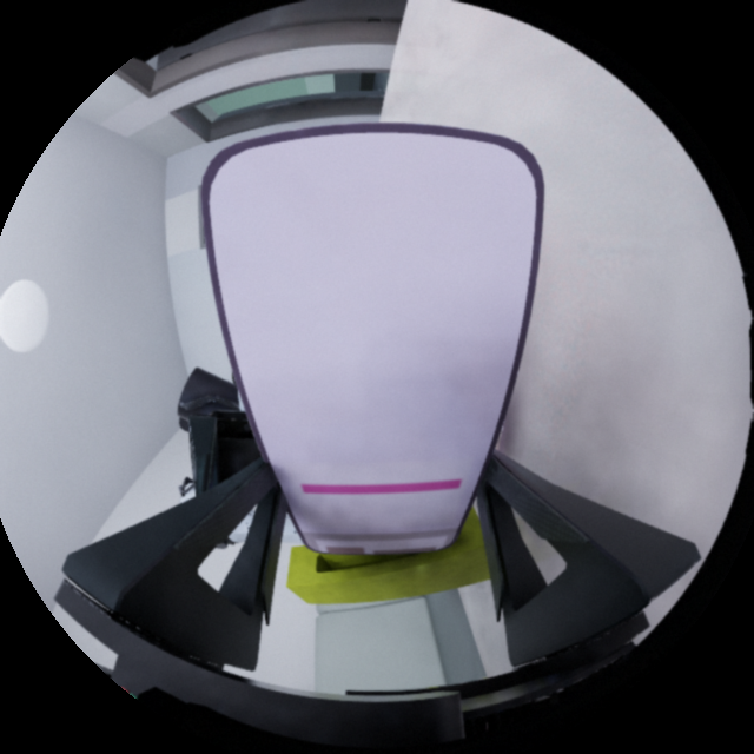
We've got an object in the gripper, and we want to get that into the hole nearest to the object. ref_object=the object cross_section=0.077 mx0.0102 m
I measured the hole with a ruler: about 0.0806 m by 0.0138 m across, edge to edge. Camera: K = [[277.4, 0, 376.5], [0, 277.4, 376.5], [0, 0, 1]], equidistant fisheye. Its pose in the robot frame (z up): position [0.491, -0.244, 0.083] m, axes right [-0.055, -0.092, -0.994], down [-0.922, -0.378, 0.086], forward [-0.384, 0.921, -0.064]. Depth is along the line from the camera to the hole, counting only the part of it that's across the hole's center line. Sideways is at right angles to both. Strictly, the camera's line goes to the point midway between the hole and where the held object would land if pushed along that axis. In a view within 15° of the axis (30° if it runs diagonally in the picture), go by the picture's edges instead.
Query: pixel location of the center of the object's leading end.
x=380, y=547

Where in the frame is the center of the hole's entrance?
x=383, y=552

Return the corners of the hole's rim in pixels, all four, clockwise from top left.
x=316, y=554, x=450, y=523, x=457, y=542, x=315, y=573

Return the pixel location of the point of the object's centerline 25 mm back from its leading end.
x=379, y=526

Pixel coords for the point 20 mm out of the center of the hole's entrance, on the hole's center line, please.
x=373, y=533

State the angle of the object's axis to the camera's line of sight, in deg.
24

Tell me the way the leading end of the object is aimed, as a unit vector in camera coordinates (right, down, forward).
[0.02, 0.86, 0.52]

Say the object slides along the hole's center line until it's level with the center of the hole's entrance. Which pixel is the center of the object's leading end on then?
x=384, y=554

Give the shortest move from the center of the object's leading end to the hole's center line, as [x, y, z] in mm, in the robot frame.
[0.0, 1.7, 0.2]

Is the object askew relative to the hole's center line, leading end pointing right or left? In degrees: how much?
10° left

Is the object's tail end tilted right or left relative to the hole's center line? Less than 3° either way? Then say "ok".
right

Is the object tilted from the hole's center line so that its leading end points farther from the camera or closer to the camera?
farther

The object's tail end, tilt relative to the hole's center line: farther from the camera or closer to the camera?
closer

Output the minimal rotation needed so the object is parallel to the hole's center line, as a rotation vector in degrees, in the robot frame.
[-2, -14, 8]

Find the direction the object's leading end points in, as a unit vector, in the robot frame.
[-0.99, 0.15, 0.02]

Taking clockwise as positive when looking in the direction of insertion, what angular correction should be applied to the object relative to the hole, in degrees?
-6°

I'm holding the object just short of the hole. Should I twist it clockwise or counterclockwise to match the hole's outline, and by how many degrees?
Counterclockwise, 6 degrees.

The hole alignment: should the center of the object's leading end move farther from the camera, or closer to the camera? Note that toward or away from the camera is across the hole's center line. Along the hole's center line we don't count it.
farther

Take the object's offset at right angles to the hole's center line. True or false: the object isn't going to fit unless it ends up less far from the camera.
False
